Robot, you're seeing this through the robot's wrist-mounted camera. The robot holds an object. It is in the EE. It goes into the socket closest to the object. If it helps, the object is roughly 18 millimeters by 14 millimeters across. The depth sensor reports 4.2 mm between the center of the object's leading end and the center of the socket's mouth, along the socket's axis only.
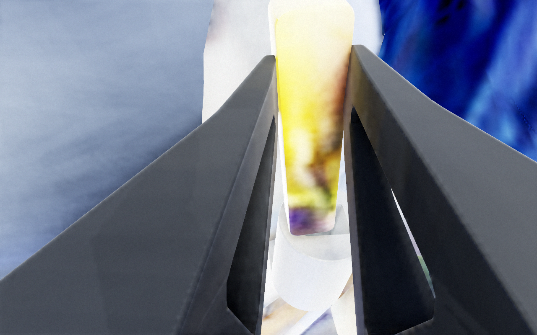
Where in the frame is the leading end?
(308, 220)
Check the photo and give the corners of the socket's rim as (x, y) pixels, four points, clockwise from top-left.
(298, 205), (341, 203), (351, 233), (304, 236)
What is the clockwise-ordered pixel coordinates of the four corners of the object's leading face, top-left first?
(286, 210), (324, 204), (332, 232), (292, 238)
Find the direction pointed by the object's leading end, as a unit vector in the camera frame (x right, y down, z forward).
[0.09, 0.71, 0.70]
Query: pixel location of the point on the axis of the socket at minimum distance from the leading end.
(325, 213)
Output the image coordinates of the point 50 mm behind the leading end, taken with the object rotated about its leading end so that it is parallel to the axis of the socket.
(332, 124)
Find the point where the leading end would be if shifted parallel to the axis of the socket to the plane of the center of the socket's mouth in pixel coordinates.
(307, 226)
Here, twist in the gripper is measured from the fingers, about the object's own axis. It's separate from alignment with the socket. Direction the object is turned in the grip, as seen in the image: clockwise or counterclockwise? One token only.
counterclockwise
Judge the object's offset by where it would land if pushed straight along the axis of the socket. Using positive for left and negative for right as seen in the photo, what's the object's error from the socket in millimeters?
+5.9 mm
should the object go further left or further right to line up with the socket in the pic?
further right
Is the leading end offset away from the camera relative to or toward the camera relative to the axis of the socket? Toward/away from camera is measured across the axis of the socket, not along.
toward
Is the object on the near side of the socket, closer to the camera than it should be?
Yes
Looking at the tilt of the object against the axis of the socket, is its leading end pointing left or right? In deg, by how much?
right, 8°
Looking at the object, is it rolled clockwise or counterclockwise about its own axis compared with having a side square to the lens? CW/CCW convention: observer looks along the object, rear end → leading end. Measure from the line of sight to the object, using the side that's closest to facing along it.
counterclockwise
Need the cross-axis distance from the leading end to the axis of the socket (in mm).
8.6 mm
